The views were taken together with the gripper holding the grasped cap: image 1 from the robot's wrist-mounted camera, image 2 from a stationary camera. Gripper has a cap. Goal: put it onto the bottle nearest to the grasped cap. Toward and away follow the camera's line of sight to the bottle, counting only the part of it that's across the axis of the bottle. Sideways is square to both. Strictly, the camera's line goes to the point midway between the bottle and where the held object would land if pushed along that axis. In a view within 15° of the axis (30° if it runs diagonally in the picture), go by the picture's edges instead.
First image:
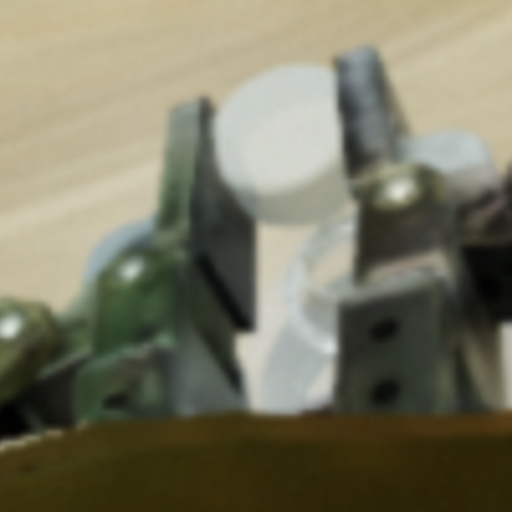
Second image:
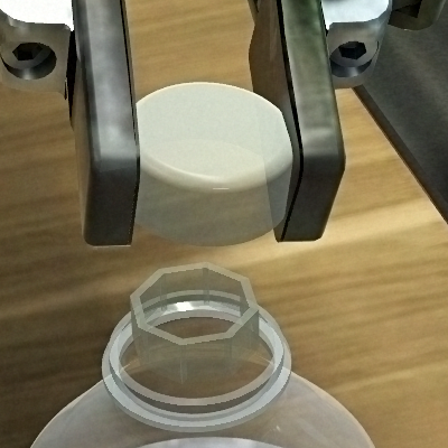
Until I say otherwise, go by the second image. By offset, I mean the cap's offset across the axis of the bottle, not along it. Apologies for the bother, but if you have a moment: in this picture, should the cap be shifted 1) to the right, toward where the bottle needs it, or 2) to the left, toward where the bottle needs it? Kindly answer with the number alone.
2

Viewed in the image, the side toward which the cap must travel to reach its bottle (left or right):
Left

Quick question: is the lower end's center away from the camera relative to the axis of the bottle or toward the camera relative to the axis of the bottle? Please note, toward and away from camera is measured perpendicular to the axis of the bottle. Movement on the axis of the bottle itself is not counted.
toward

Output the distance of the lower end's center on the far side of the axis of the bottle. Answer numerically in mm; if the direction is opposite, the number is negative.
-4.0

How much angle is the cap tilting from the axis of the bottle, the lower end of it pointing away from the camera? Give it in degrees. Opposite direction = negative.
2
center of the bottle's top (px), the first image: (349, 253)
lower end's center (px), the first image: (304, 162)
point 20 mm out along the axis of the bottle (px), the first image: (323, 194)
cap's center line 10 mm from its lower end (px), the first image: (283, 127)
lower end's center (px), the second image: (203, 191)
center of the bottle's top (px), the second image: (194, 302)
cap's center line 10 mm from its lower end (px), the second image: (209, 136)
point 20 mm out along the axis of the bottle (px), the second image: (191, 198)
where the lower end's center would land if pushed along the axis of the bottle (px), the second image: (207, 318)
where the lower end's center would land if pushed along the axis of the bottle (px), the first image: (337, 236)
